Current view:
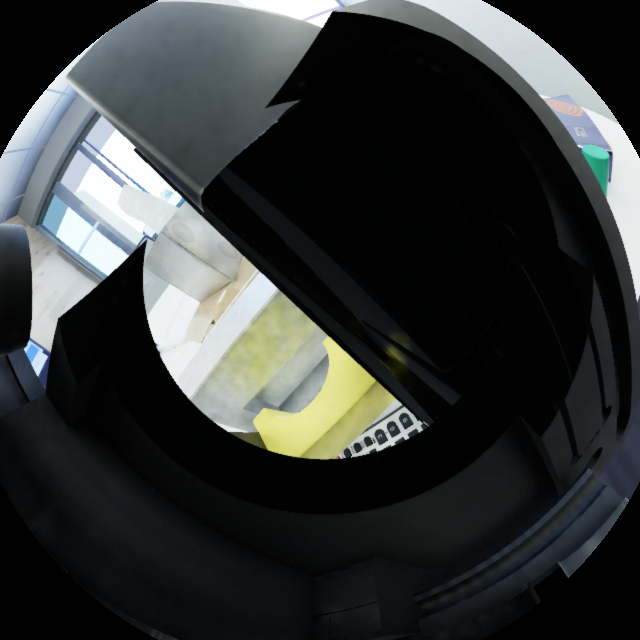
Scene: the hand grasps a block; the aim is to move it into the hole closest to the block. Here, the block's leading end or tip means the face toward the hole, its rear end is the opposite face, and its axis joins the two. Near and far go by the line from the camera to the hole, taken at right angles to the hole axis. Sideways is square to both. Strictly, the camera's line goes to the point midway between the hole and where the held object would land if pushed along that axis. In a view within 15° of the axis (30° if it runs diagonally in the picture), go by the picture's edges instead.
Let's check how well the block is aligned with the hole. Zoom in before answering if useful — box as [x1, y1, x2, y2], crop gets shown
[160, 260, 360, 460]
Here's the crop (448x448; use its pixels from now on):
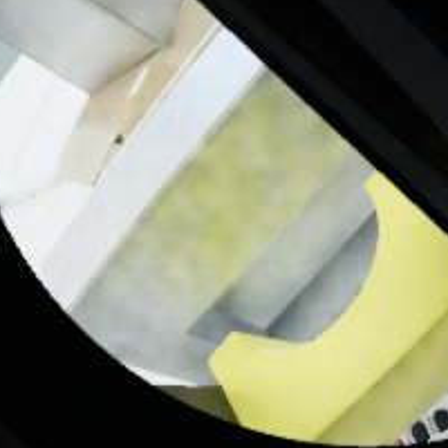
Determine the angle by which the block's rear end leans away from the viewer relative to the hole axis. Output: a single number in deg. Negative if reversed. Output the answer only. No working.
+6
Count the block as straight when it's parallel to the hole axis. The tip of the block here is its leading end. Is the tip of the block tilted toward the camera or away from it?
toward
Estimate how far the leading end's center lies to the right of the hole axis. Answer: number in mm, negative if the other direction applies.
-0.2
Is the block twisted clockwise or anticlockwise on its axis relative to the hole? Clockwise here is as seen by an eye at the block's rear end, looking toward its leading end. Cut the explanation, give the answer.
anticlockwise
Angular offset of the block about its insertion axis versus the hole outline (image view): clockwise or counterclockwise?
counterclockwise
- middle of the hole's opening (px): [325, 257]
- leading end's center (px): [338, 277]
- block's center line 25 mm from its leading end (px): [405, 367]
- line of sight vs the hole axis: 49 degrees
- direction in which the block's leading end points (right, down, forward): [-0.51, -0.52, 0.69]
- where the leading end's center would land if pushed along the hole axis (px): [324, 258]
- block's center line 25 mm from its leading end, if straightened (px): [402, 362]
